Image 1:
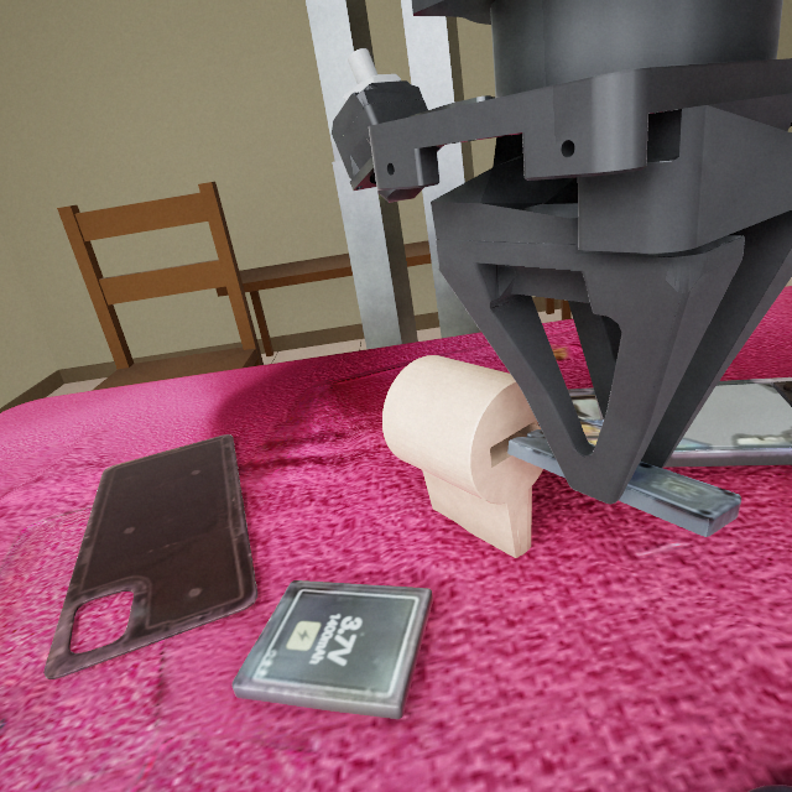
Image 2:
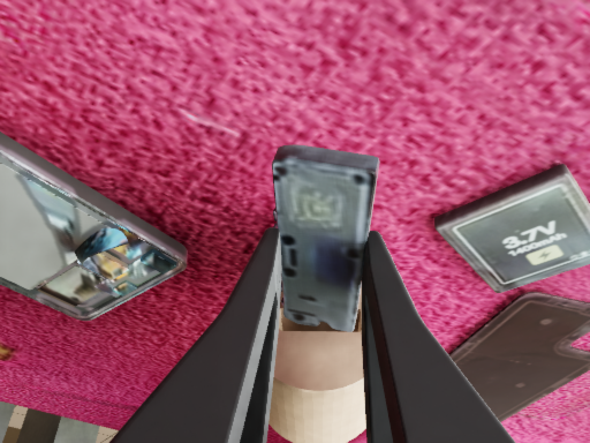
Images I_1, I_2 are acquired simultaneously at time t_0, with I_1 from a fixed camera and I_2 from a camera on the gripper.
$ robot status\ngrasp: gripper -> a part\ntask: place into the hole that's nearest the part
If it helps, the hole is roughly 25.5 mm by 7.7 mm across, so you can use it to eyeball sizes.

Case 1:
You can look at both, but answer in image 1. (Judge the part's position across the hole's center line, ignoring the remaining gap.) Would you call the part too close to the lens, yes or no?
Yes

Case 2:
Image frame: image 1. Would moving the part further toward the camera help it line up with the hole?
No

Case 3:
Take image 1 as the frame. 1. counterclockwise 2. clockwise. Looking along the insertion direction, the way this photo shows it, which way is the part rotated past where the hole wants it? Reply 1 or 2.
2

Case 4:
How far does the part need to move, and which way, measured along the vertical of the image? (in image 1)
2.2 mm toward the bottom

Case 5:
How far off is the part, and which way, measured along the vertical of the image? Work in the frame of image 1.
2.2 mm toward the top

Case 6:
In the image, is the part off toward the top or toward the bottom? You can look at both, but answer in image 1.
Top

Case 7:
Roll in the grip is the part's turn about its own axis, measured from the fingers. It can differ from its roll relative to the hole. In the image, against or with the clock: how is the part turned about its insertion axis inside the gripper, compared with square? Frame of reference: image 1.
with the clock
